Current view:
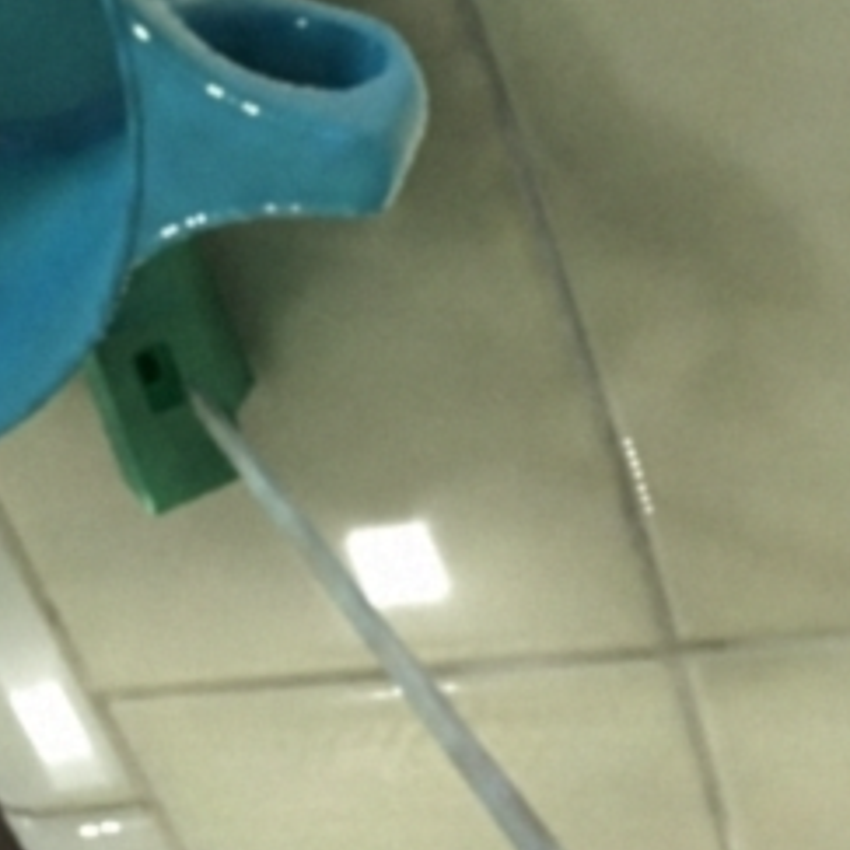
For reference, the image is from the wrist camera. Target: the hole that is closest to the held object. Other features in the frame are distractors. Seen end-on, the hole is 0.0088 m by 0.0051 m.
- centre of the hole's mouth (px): (159, 377)
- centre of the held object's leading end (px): (195, 396)
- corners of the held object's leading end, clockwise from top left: (185, 379), (195, 376), (205, 412), (195, 415)
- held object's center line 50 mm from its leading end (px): (302, 538)
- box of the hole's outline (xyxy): [130, 338, 189, 416]
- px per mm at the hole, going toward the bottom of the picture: 7.7
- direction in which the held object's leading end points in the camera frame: [-0.30, -0.39, 0.87]
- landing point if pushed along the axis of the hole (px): (181, 384)
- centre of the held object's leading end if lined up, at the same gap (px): (173, 389)
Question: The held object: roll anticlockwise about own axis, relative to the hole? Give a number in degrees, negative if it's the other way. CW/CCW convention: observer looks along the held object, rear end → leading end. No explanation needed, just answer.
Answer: -4
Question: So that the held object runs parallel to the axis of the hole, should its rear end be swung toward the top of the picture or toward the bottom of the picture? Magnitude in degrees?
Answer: up, 2°
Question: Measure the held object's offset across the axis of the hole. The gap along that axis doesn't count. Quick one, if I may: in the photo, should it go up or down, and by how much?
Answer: Up, 1 mm
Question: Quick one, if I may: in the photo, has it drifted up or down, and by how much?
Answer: Down, 1 mm
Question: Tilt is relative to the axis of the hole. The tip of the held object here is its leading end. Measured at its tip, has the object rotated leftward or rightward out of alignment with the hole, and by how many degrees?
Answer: Rightward, 4°
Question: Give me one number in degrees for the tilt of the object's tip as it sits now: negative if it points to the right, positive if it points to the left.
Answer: -4°
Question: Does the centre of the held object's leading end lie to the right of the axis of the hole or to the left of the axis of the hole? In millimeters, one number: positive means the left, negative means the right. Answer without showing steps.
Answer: -3
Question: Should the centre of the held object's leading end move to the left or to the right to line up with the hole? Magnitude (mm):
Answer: left, 3 mm
